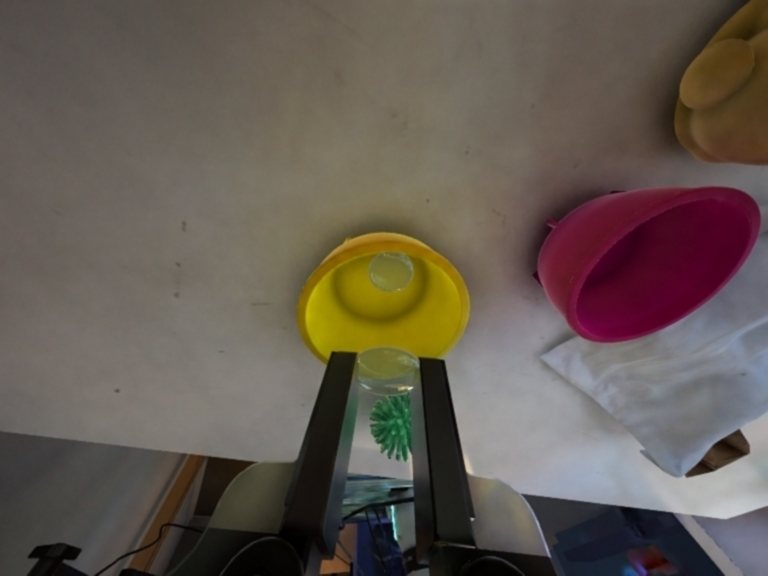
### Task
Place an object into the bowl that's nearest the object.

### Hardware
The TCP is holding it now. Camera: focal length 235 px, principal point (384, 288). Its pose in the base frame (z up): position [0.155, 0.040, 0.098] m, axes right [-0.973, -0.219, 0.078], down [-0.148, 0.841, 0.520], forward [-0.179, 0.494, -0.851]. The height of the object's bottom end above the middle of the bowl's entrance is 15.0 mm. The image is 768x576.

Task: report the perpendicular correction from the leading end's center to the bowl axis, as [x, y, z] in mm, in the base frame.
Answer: [0.0, -2.3, 0.0]
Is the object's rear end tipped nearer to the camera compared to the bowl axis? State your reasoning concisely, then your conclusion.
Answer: Leading end at (387, 362)
10 mm back along its center line: (385, 396)
If it were straight, that would be at (391, 392)
The difference has a component of 3.8 px further from the camera
At about 2.33 px/mm, that's 3.8 / 2.33 = 1.6 mm
Its rear end leans asin(1.6 / 10) = 9° that way, so its leading end points nearer to the camera
Answer: No
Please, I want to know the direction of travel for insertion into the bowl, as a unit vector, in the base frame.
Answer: [0.00, 0.00, -1.00]
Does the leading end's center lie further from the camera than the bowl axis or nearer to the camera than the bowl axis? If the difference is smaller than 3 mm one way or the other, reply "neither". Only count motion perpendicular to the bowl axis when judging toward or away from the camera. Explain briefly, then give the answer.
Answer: Leading end at (387, 362), bowl at (385, 324)
Gap along the axis ≈ 15.0 mm
Pushed straight in, it lands at (383, 328)
Its miss has a component of 4.7 px further from the camera
Scale that way ≈ 2.19 px/mm
Offset = 4.7 / 2.19 = 2.1 mm
Answer: neither
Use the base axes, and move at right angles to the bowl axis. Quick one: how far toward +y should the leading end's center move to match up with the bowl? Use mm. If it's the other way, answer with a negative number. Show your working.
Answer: Move to the right ≈ 0.7 mm, along [-0.95, -0.31, 0.00]
Move further from the camera ≈ -2.1 mm, along [-0.31, 0.95, 0.00]
y: 0.7 × -0.31 + -2.1 × 0.95 = -2.2 mm
Answer: -2.2
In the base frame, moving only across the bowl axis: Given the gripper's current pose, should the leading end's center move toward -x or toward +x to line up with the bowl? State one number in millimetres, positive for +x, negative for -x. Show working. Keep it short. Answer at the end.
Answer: Move to the right ≈ 0.7 mm, along [-0.95, -0.31, 0.00]
Move further from the camera ≈ -2.1 mm, along [-0.31, 0.95, 0.00]
x: 0.7 × -0.95 + -2.1 × -0.31 = 0.0 mm
Answer: 0.0
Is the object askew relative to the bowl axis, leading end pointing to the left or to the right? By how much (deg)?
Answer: Right, 9 degrees
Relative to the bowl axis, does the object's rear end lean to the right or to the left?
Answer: Left
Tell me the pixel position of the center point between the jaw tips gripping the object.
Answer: (386, 374)
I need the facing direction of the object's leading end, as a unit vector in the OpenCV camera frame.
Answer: [0.06, -0.66, 0.75]
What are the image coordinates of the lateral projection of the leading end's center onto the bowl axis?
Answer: (389, 357)
